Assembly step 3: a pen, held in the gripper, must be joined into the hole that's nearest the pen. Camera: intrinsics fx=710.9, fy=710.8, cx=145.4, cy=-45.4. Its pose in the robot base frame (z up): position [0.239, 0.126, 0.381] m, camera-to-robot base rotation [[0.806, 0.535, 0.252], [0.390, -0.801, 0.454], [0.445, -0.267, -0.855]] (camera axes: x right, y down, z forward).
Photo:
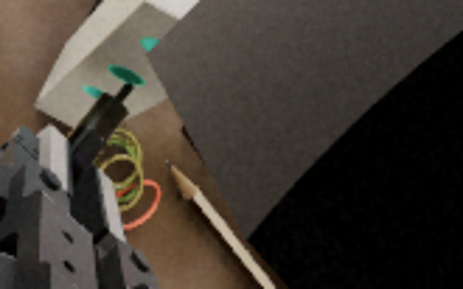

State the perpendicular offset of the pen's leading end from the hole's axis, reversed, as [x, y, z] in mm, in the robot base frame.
[-1.6, 0.0, -2.3]
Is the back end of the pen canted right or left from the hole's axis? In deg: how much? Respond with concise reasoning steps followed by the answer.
Leading end at (131, 83)
20 mm back along its center line: (86, 140)
If it were straight, that would be at (101, 149)
The difference has a component of 17.3 px left
At about 3.75 px/mm, that's 17.3 / 3.75 = 4.6 mm
Its back end leans asin(4.6 / 20) = 13° that way, so its leading end points right
Answer: Left, 13 deg
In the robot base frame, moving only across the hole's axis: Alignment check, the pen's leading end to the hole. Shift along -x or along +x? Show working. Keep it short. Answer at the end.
Move right ≈ -2.3 mm, along [0.94, 0.00, 0.34]
Move farther from the camera ≈ 1.7 mm, along [0.34, 0.00, -0.94]
x: -2.3 × 0.94 + 1.7 × 0.34 = -1.6 mm
Answer: -x
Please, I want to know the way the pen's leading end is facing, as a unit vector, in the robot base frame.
[0.22, 0.97, 0.08]
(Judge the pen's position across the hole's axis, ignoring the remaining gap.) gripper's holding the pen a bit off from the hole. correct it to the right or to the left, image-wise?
to the left
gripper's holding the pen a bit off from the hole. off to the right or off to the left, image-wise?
to the right
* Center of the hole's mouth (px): (126, 75)
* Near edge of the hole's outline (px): (128, 70)
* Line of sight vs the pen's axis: 73 deg
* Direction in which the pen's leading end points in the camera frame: [0.59, -0.69, 0.42]
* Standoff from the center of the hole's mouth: 1.9 mm
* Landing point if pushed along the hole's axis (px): (134, 77)
